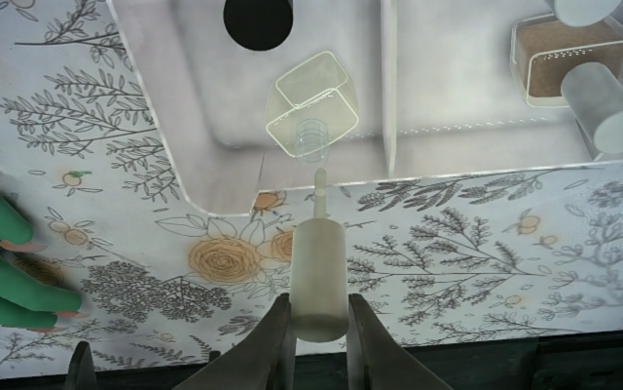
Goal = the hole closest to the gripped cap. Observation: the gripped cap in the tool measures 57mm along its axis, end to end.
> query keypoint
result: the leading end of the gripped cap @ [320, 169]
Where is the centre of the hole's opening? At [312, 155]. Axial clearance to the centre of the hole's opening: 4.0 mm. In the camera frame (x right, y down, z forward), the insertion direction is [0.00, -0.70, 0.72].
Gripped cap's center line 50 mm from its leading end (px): [318, 304]
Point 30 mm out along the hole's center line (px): [312, 223]
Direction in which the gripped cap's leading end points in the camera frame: [0.02, -0.73, 0.68]
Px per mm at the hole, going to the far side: 2.4
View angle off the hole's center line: 40°
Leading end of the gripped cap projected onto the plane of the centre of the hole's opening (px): [320, 162]
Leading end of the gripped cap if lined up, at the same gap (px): [312, 163]
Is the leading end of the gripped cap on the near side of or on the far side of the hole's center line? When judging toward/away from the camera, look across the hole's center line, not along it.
Far side
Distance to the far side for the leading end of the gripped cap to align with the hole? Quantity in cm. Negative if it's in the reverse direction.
-0.27
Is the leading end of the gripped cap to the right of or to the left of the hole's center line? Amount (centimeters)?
Right, 0.27 cm
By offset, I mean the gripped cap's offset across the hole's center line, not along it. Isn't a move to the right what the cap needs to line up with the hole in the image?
No
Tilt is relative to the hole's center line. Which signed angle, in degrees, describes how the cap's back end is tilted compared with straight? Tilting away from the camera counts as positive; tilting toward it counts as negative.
+3°
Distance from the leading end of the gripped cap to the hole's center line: 0.38 cm
